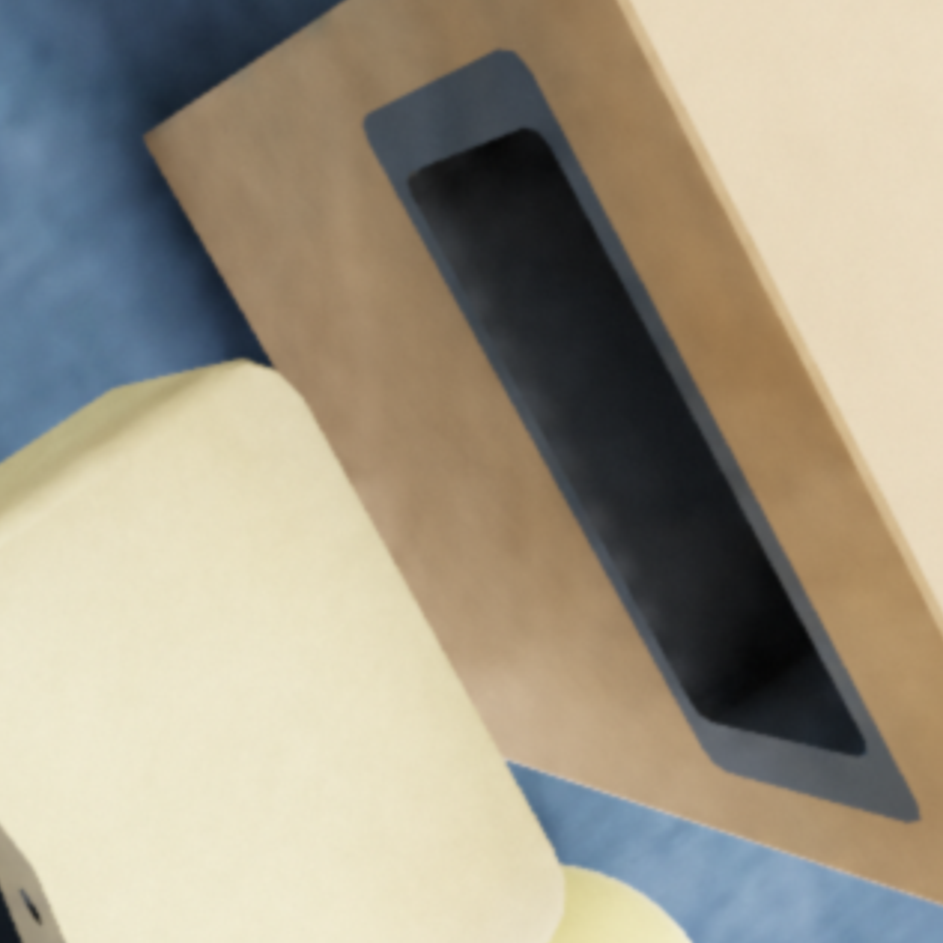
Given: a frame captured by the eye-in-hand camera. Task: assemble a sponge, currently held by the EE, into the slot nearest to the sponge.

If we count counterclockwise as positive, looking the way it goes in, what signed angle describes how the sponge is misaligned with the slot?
-2°
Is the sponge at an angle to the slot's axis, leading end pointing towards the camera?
No
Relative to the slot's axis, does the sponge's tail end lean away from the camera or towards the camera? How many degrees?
Towards, 9 degrees
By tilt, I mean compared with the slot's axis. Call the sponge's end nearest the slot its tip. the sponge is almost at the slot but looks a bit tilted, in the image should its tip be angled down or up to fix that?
its tip should be angled down.
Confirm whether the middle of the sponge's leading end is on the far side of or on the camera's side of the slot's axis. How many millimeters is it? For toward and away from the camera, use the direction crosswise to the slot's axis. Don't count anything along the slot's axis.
Far side, 2.4 mm
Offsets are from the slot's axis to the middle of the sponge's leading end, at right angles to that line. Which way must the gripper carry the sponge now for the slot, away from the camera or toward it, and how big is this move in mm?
Toward the camera, 2.4 mm.
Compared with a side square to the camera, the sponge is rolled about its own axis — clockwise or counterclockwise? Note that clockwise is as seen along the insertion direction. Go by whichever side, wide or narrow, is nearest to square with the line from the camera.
Clockwise
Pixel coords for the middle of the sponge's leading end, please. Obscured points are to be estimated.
(369, 628)
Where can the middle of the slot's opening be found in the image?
(627, 455)
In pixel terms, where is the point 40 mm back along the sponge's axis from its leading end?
(78, 849)
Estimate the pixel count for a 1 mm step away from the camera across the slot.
4.2
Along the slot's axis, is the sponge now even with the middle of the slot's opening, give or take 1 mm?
No
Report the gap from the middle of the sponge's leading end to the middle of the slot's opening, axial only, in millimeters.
33.8 mm
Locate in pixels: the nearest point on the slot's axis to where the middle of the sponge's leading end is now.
(376, 626)
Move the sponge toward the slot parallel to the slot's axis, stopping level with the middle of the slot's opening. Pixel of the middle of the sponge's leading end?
(618, 459)
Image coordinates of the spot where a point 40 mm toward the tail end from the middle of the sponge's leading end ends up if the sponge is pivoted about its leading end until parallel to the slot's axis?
(59, 838)
